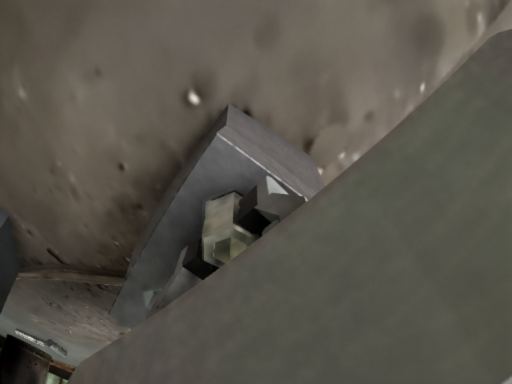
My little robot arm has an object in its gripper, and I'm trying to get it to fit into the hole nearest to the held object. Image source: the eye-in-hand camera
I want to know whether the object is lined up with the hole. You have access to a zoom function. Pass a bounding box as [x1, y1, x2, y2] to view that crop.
[180, 160, 300, 280]
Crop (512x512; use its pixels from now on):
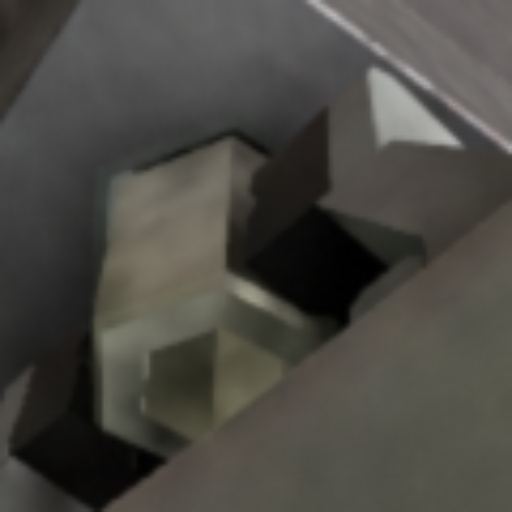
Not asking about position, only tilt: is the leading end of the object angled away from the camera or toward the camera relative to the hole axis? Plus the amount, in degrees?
6° toward
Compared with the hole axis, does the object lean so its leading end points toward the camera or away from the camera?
toward
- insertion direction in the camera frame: [0.05, -0.37, 0.93]
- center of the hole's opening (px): (222, 255)
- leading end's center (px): (223, 240)
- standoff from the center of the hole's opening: 2.9 mm
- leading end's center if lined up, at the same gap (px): (218, 269)
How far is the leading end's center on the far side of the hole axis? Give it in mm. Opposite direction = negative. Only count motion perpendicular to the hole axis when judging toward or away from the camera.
-3.3
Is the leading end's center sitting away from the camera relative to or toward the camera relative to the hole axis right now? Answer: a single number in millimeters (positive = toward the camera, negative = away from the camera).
3.3
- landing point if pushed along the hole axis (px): (226, 227)
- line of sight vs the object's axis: 35°
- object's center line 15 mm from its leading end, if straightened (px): (201, 318)
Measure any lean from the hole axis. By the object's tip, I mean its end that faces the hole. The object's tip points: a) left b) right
a
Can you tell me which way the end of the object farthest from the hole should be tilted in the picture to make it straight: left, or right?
Left
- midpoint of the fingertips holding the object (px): (239, 274)
